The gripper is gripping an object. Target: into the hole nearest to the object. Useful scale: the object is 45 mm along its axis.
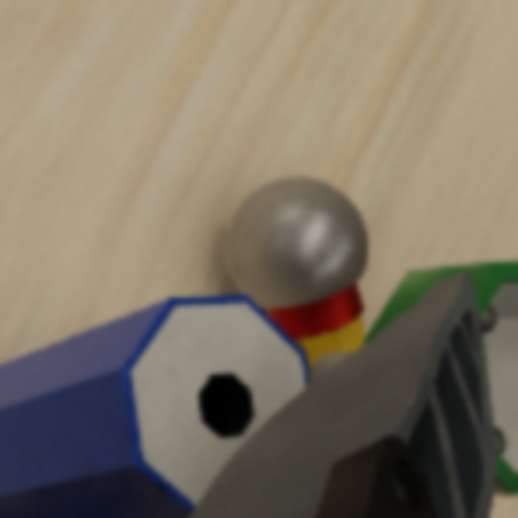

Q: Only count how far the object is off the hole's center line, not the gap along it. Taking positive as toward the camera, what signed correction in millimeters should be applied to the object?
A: +6.8 mm
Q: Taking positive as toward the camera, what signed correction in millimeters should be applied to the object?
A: +6.8 mm
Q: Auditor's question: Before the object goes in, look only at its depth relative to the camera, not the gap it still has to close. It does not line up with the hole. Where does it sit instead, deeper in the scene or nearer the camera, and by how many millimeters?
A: Deeper in the scene, 6.8 mm
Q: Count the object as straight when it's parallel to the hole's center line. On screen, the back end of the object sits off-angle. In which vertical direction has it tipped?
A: Down
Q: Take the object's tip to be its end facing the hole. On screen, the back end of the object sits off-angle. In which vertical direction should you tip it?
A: Up
